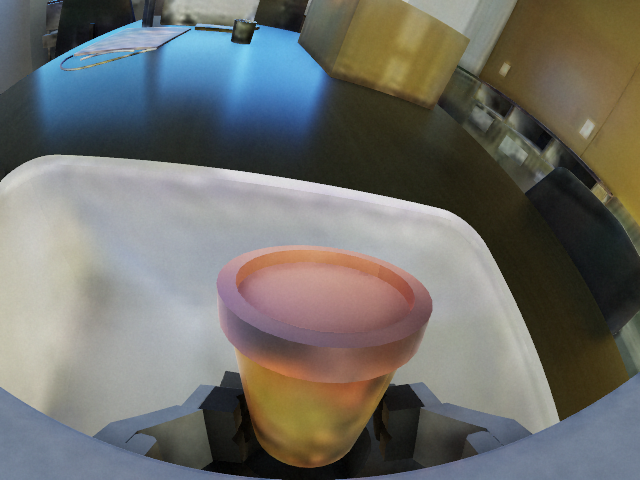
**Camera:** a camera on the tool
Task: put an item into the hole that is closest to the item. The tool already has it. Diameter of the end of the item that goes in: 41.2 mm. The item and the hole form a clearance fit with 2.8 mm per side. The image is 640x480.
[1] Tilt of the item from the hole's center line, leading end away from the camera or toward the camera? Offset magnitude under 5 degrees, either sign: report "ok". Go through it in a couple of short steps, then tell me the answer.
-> If it were straight, the item would be seen about 43° from end-on
It's seen about 36° from end-on
Its tail end leans 43 - 36 = 7° toward the camera, so its leading end points away from the camera
Answer: away
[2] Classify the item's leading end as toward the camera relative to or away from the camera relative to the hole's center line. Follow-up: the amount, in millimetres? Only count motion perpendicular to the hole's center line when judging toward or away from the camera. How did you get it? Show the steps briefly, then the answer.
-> Leading end at (305, 424), hole at (303, 435)
Gap along the axis ≈ 5.5 mm
Pushed straight in, it lands at (304, 434)
Its miss has a component of 0.9 px away from the camera
Scale that way ≈ 2.04 px/mm
Offset = 0.9 / 2.04 = 0.4 mm
Answer: away, 0.4 mm
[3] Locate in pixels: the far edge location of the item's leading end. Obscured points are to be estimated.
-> (311, 388)
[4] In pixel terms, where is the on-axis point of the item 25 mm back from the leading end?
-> (313, 373)
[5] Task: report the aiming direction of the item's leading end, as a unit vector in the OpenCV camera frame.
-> [-0.11, 0.95, 0.29]
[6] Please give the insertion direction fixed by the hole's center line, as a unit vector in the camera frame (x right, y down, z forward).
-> [-0.14, 0.98, 0.16]
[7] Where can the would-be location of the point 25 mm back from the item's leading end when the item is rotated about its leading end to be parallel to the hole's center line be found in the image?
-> (315, 366)
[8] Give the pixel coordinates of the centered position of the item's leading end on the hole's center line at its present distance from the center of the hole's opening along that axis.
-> (305, 425)
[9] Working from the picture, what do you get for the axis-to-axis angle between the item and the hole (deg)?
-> 7 degrees
